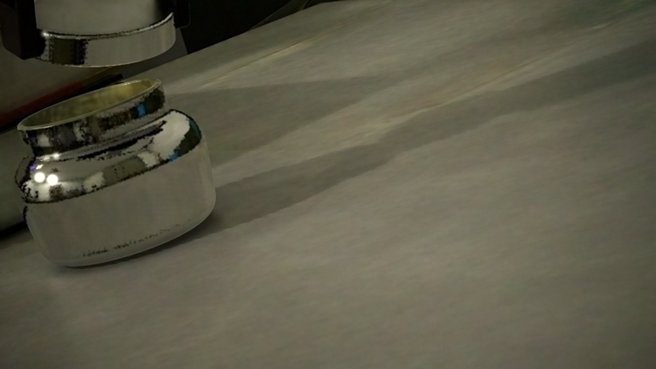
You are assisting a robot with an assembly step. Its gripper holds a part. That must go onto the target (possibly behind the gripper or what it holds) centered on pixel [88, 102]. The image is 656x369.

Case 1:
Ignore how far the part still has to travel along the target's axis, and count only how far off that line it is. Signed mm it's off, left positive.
-12 mm

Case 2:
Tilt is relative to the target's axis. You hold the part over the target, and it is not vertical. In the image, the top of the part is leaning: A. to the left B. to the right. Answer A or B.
B

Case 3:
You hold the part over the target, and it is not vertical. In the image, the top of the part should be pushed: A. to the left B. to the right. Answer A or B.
A

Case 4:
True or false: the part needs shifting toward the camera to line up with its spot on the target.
True

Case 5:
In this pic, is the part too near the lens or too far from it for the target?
Too far

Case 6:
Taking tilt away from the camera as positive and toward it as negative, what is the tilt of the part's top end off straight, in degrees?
-14°

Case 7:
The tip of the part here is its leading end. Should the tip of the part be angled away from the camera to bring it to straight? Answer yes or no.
no
